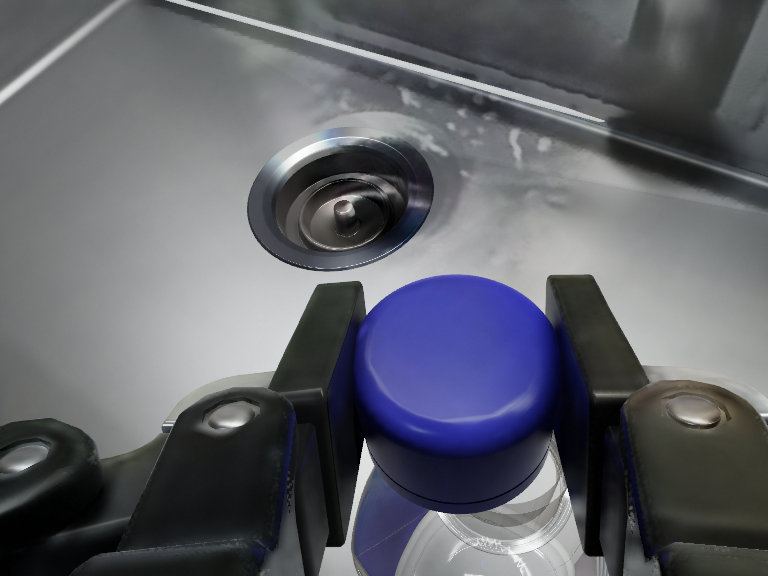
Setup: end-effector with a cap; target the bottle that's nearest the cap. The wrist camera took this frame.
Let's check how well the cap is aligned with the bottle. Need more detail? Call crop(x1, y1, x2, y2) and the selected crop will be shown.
crop(280, 196, 660, 576)
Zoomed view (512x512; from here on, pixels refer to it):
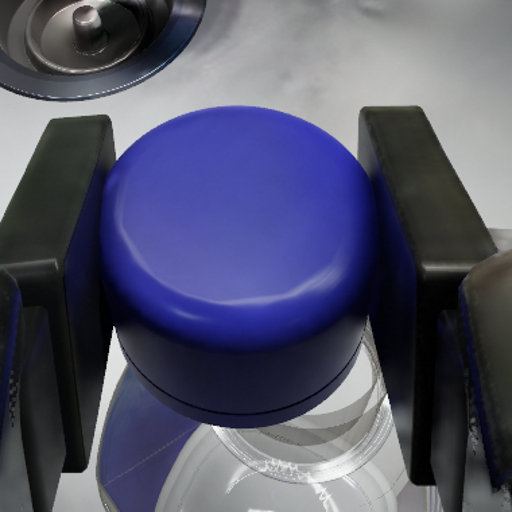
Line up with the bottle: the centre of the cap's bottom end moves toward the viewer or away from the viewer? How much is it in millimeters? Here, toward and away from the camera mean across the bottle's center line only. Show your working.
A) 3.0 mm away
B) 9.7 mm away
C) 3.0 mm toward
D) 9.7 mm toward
Bottom at (238, 308), bottle at (305, 333)
Gap along the axis ≈ 15.5 mm
Pushed straight on, it lands at (240, 350)
Its miss has a component of 21.5 px toward the viewer
Scale that way ≈ 7.16 px/mm
Offset = 21.5 / 7.16 = 3.0 mm
Answer: A
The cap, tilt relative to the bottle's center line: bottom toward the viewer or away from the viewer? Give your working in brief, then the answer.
Bottom at (238, 308)
20 mm back along its center line: (234, 213)
If it were straight, that would be at (233, 235)
The difference has a component of 23.0 px away from the viewer
At about 8.77 px/mm, that's 23.0 / 8.77 = 2.6 mm
Its upper end leans asin(2.6 / 20) = 7° that way, so its bottom points toward the viewer
Answer: toward
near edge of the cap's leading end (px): (230, 429)
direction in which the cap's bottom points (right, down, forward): [0.10, 0.65, 0.75]
